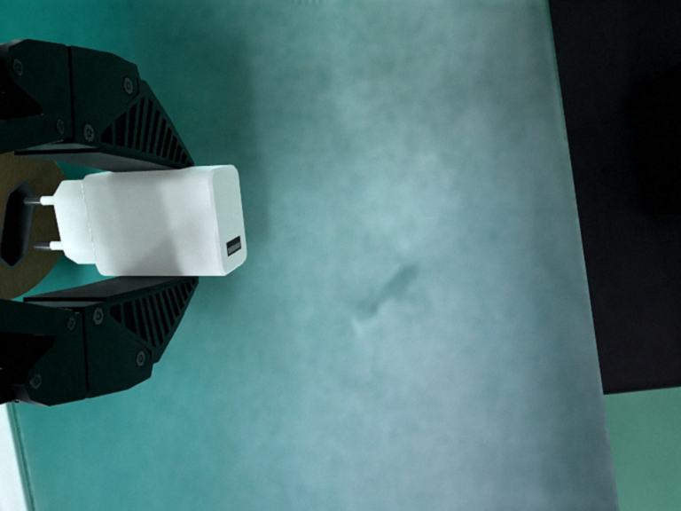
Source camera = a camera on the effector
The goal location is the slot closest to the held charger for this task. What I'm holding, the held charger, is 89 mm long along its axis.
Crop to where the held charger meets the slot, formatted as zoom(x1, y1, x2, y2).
zoom(0, 20, 400, 420)
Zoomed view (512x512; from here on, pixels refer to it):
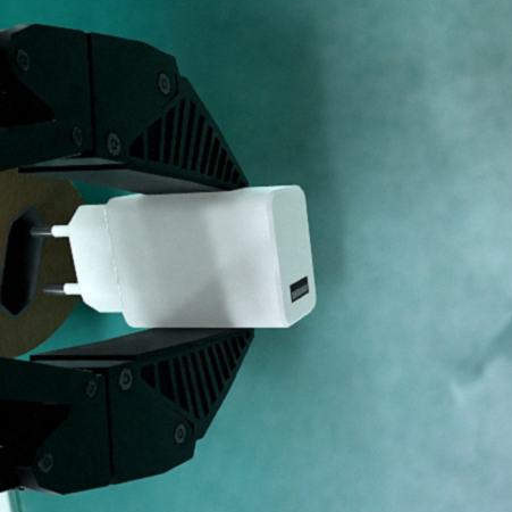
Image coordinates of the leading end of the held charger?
(37, 260)
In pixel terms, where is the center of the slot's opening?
(22, 263)
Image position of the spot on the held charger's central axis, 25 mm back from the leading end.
(105, 259)
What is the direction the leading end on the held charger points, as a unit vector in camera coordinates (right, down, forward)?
[-0.98, 0.01, 0.22]
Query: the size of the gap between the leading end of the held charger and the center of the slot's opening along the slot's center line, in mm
5
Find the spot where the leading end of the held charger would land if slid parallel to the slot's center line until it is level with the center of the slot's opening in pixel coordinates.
(23, 257)
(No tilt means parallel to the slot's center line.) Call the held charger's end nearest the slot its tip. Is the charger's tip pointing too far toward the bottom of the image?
Yes
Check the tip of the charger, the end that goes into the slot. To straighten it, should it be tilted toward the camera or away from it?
Toward the camera
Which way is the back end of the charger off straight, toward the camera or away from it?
Toward the camera, by 5°.
